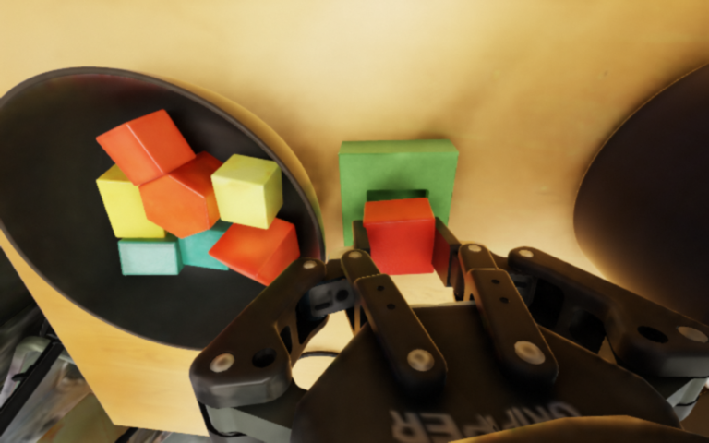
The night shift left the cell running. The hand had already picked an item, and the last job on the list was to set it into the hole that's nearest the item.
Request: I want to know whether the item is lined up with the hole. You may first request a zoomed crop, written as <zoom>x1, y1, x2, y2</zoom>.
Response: <zoom>360, 160, 470, 270</zoom>
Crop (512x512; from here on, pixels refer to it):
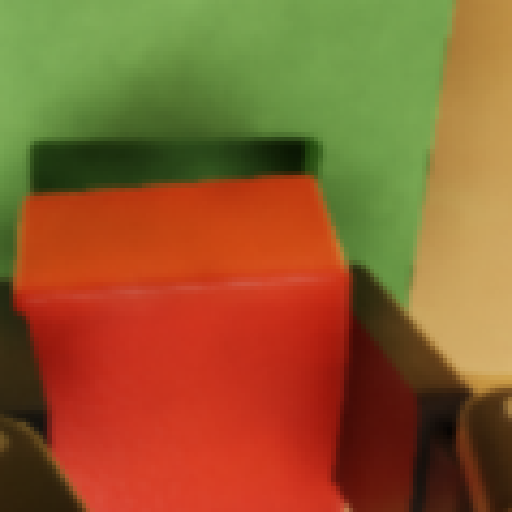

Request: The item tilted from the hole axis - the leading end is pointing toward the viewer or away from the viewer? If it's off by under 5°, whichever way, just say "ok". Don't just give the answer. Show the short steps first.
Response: If it were straight, the item would be seen about 32° from end-on
It's seen about 31° from end-on
Its rear end leans 32 - 31 = 1° toward the viewer, so its leading end points away from the viewer
Answer: ok

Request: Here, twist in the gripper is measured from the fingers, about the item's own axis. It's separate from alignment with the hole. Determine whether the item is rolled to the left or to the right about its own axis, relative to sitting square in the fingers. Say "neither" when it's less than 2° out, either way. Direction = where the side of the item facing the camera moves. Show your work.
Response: Across its leading end, its midline runs from [33, 313] to [315, 295]
Square in the fingers, that would run from [33, 302] to [315, 306]
So it's rolled about 6° to the left
Answer: Left

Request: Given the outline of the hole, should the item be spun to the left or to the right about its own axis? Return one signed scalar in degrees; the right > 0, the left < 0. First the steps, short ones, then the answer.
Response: Across its leading end, its midline runs from [33, 313] to [315, 295]
Matched to the hole, that would run from [33, 303] to [315, 305]
So it's rolled about 5° to the left
Answer: 5

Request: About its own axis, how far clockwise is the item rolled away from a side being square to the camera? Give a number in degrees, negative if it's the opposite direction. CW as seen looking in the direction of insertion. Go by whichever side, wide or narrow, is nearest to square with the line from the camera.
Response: 3

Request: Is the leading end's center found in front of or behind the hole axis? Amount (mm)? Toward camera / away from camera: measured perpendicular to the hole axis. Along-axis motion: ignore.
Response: Behind, 1.5 mm

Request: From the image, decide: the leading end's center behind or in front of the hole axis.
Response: Behind

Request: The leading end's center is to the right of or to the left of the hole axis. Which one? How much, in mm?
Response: Left, 0.2 mm

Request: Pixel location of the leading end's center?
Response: [173, 304]

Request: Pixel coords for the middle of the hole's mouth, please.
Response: [169, 261]

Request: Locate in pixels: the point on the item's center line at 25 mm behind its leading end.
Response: [186, 415]

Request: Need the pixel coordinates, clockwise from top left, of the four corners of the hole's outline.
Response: [29, 139], [323, 137], [298, 372], [32, 371]

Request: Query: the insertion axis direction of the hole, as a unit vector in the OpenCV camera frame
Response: [0.06, -0.52, 0.85]

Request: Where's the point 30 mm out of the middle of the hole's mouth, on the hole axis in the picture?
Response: [185, 390]

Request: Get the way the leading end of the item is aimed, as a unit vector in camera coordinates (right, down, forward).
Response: [0.07, -0.49, 0.87]

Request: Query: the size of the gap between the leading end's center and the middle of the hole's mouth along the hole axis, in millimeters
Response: 8.6 mm

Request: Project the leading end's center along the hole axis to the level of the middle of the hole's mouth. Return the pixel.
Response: [169, 270]

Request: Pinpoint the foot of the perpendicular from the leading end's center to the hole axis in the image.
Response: [173, 294]

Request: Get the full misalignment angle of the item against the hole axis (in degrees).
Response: 2°
